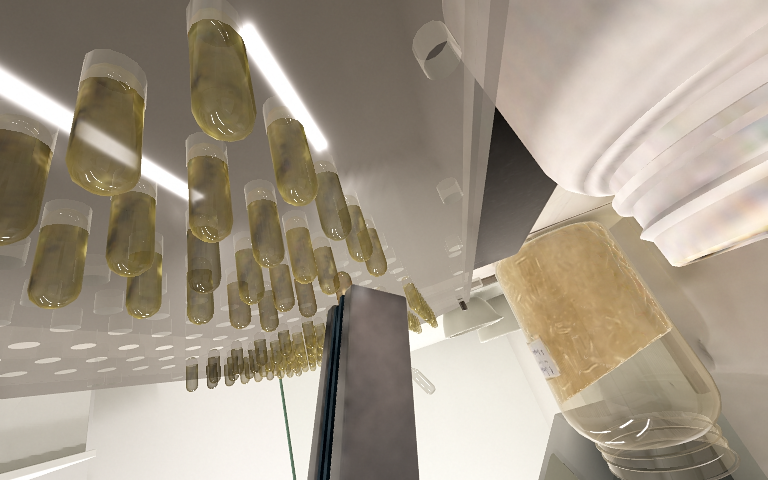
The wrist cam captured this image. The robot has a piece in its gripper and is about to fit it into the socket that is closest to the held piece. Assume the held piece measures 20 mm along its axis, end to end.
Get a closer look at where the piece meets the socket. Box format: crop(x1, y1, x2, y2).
crop(290, 230, 390, 330)
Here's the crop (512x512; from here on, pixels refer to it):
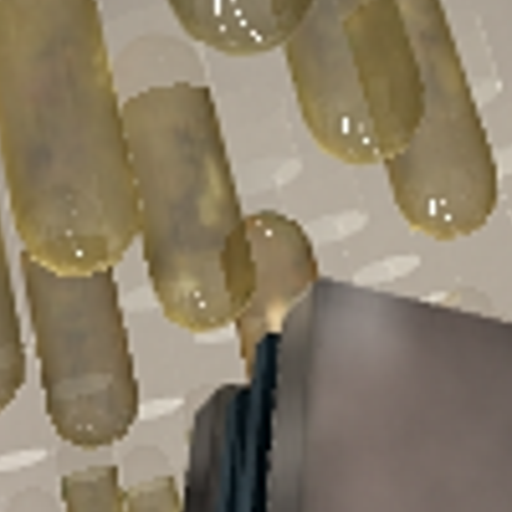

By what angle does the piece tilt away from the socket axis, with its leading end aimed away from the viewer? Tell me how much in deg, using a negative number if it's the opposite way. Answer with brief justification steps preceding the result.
Leading end at (257, 216)
10 mm back along its center line: (291, 353)
If it were straight, that would be at (293, 357)
The difference has a component of 3.5 px toward the viewer
At about 4.14 px/mm, that's 3.5 / 4.14 = 0.8 mm
Its rear end leans asin(0.8 / 10) = 5° that way, so its leading end points away from the viewer
Answer: 5

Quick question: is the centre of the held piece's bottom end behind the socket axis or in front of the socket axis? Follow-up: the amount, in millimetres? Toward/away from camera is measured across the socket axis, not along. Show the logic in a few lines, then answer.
Leading end at (257, 216), socket at (257, 176)
Gap along the axis ≈ 4.4 mm
Pushed straight in, it lands at (242, 158)
Its miss has a component of 21.3 px toward the viewer
Scale that way ≈ 5.46 px/mm
Offset = 21.3 / 5.46 = 3.9 mm
Answer: In front, 3.9 mm
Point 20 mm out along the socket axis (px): (329, 449)
